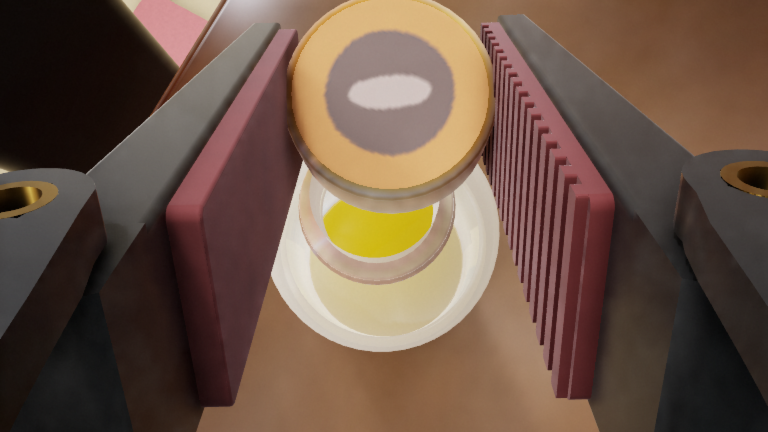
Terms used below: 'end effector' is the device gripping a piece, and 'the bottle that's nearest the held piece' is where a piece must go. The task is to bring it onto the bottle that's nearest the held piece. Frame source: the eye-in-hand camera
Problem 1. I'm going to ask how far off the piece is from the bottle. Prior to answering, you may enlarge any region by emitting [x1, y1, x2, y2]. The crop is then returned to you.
[270, 0, 650, 380]
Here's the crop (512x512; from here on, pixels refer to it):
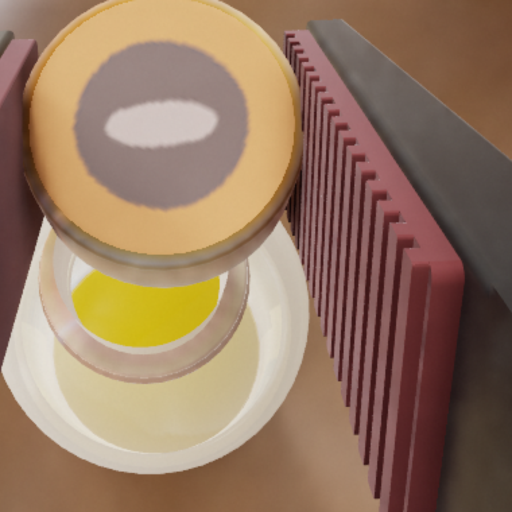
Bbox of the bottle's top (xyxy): [40, 172, 246, 375]
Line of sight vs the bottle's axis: 10 deg
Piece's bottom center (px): (163, 157)
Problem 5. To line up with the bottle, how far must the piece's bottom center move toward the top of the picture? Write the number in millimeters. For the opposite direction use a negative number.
-8.3
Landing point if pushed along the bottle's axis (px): (164, 221)
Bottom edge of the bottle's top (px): (143, 377)
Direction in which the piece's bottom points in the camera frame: [0.03, 0.13, 0.99]
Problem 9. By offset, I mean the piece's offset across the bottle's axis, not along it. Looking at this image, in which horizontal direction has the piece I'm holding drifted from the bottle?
To the right.
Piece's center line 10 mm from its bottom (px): (161, 133)
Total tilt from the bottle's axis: 1 deg
